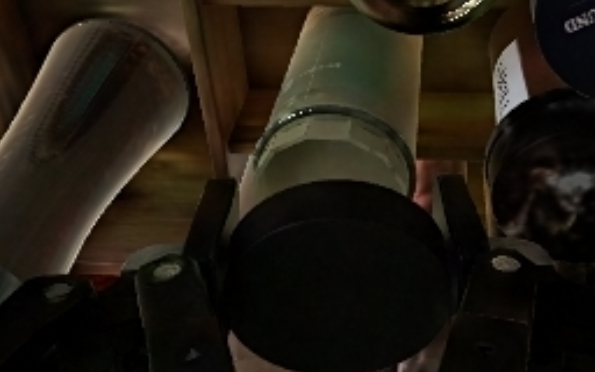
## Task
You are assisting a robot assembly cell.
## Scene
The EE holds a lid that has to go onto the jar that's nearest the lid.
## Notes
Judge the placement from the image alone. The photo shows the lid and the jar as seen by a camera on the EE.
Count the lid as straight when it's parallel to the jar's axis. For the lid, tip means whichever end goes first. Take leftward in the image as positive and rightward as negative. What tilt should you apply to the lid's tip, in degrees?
-7.9°

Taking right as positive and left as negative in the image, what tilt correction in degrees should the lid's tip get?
7.9°

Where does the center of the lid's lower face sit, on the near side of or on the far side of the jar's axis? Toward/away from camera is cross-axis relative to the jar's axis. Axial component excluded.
Near side

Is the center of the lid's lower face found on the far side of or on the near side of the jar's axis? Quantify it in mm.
14.0 mm to the near side

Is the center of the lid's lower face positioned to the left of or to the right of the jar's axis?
Right

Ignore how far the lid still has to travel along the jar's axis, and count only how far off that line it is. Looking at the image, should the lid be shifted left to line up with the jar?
Yes
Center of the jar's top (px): (329, 198)
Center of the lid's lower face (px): (336, 265)
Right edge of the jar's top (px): (406, 213)
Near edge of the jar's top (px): (340, 134)
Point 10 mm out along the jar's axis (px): (324, 221)
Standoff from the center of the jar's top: 39.5 mm
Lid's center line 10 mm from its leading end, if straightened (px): (330, 298)
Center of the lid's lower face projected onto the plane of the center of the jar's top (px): (354, 162)
